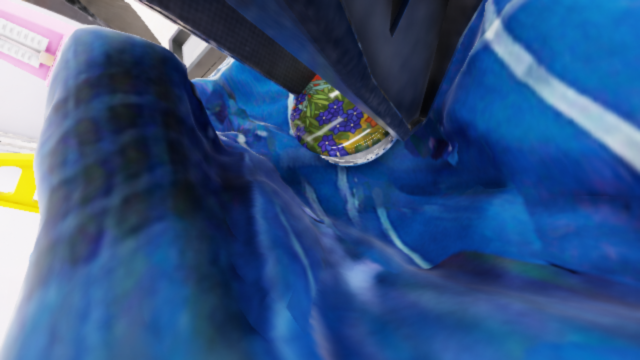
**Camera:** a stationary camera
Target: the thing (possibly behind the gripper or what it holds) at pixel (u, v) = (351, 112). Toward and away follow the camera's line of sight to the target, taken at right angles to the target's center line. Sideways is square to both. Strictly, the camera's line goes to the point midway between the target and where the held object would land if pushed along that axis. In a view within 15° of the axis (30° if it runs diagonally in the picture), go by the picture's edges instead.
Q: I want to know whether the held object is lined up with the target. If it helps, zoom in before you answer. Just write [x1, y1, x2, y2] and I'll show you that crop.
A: [290, 0, 480, 190]
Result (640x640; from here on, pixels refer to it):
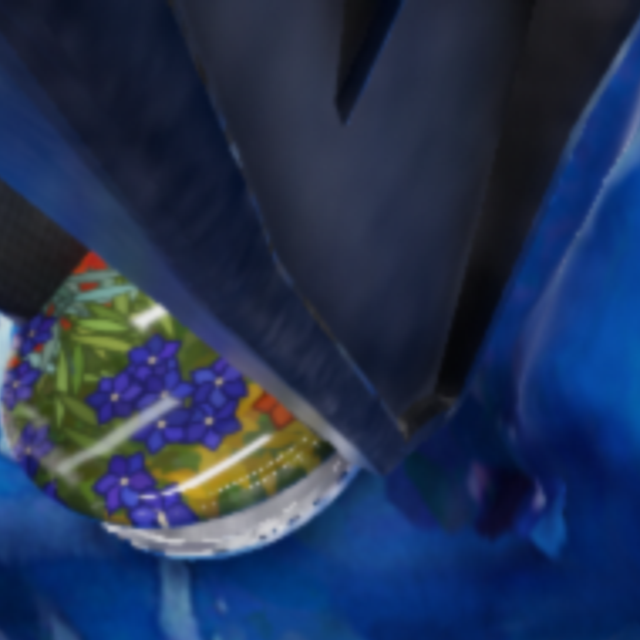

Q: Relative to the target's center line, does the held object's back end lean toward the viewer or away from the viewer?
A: Away

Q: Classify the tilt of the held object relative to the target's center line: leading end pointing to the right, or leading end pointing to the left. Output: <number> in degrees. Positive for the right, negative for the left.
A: -14

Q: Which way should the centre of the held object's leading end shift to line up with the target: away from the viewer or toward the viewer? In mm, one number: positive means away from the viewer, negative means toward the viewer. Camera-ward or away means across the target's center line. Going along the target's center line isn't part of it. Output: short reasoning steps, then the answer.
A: Leading end at [188, 353], target at [207, 378]
Gap along the axis ≈ 6.5 mm
Pushed straight on, it lands at [212, 379]
Its miss has a component of 4.0 px toward the viewer
Scale that way ≈ 7.15 px/mm
Offset = 4.0 / 7.15 = 0.6 mm
=> 0.6
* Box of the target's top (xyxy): [57, 208, 398, 554]
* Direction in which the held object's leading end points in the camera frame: [0.37, 0.40, 0.84]
